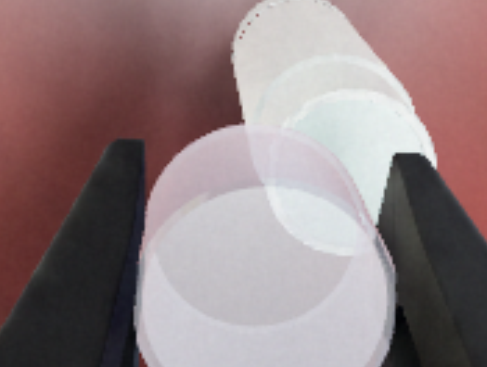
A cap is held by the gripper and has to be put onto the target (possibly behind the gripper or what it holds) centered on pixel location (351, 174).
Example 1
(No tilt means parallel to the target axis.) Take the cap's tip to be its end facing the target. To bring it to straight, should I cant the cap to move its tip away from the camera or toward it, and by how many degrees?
Tip toward the camera, 2°
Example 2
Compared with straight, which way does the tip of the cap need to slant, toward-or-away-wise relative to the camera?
Toward the camera
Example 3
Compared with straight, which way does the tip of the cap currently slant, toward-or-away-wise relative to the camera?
Away from the camera
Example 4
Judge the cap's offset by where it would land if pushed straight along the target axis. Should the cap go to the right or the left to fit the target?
It should go to the right.
